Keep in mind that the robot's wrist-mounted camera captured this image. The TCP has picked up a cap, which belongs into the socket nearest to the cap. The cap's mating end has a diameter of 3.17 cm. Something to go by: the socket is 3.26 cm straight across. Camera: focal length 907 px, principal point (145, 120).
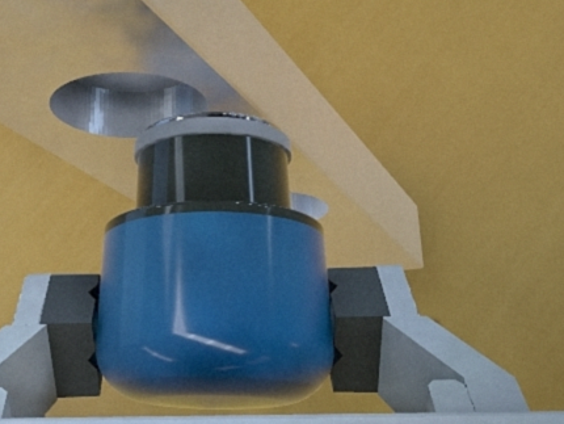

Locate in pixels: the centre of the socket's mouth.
(128, 107)
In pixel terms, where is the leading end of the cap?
(212, 138)
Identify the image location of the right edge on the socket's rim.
(208, 108)
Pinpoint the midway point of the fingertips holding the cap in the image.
(212, 293)
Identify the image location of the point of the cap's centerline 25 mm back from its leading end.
(213, 259)
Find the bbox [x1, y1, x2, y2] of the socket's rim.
[49, 72, 207, 137]
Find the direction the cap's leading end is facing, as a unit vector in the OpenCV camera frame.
[0.02, -0.93, 0.38]
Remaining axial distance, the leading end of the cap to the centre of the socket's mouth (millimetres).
6.2 mm
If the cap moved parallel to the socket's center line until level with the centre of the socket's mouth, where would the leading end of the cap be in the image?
(212, 110)
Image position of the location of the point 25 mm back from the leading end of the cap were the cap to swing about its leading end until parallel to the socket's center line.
(213, 258)
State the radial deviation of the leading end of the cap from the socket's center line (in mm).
17.1
